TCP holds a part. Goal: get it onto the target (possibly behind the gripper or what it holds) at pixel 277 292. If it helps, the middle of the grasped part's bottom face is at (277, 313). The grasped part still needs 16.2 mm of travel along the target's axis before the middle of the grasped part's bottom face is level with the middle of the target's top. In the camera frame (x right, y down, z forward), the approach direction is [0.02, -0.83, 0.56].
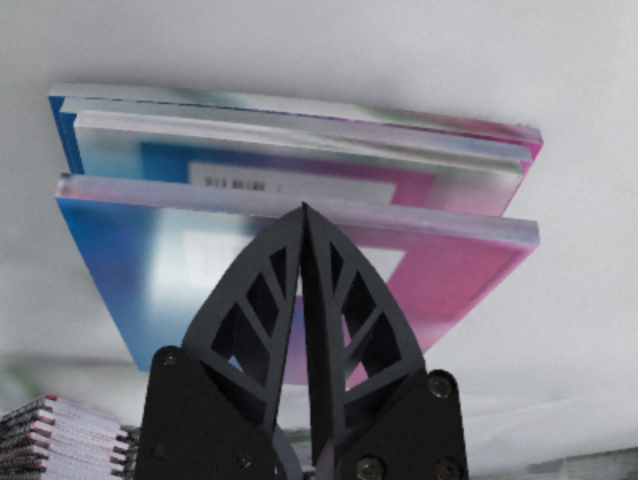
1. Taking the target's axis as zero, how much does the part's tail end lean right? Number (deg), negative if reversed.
1

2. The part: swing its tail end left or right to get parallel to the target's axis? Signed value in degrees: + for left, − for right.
1

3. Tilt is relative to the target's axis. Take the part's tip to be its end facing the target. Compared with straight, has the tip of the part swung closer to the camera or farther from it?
closer

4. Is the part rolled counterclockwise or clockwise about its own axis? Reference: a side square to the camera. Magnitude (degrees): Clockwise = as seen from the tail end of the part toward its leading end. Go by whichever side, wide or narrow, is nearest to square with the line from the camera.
4° clockwise

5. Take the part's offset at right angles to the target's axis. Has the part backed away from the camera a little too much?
No

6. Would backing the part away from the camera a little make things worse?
No
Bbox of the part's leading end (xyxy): [60, 172, 537, 377]
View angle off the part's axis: 70°
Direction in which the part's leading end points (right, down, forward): [0.03, -0.89, 0.45]
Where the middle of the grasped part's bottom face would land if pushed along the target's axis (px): (279, 280)
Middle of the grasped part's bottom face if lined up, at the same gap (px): (275, 324)
